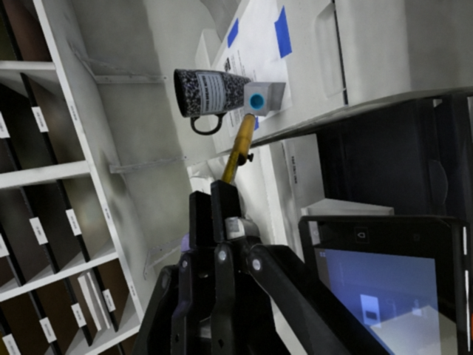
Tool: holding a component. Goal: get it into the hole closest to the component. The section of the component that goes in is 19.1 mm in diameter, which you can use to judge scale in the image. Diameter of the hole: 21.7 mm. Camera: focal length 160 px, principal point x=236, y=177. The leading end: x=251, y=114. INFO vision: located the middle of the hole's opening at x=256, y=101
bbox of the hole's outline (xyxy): [250, 94, 263, 108]
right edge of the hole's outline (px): x=263, y=102
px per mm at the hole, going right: 0.6
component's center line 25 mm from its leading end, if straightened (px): x=246, y=120
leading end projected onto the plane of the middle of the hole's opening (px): x=255, y=109
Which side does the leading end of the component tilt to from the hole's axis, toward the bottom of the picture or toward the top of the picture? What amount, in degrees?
1° up
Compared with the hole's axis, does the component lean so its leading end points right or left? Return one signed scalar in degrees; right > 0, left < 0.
-11
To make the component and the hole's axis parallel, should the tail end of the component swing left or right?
left
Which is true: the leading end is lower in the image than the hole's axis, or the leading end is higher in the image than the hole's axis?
lower
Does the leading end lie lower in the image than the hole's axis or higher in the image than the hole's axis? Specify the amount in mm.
11.8 mm lower
